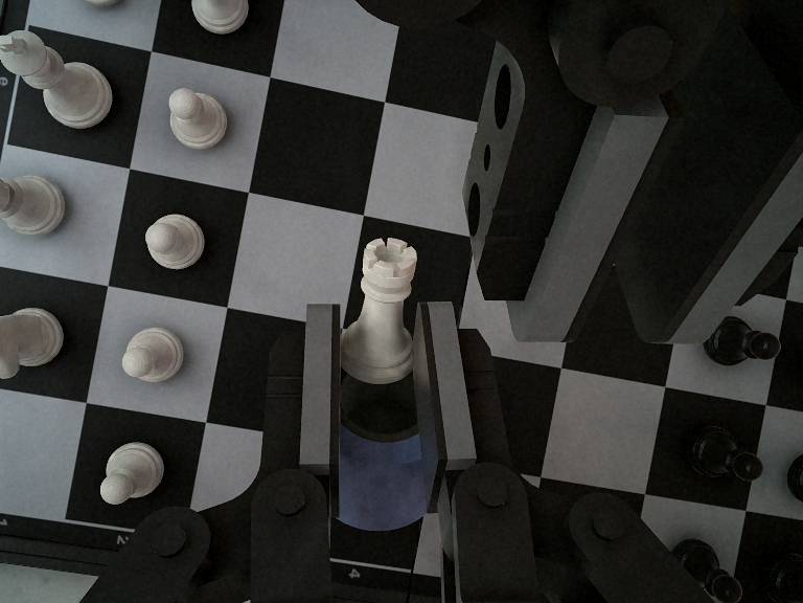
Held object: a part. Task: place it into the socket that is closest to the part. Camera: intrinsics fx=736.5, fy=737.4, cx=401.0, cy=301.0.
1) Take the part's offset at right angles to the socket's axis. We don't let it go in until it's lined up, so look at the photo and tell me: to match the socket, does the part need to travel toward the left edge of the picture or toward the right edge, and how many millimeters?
Toward the right edge, 2.7 mm
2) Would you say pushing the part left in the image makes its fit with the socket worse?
Yes
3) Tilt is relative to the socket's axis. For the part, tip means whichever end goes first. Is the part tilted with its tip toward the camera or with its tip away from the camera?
It's tilted 9° with its tip toward the camera.
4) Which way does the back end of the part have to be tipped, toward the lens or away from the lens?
Toward the lens
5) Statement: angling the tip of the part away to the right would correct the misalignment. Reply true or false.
true
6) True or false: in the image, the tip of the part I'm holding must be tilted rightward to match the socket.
True
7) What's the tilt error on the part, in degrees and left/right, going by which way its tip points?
2° left
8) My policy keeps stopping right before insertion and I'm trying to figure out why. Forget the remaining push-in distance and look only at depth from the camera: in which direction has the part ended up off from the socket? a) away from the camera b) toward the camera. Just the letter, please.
a
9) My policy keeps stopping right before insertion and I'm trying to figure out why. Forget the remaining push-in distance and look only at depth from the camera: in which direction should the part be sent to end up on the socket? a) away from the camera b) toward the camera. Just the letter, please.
b
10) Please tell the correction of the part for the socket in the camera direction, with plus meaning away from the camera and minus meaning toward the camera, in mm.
-6.7 mm
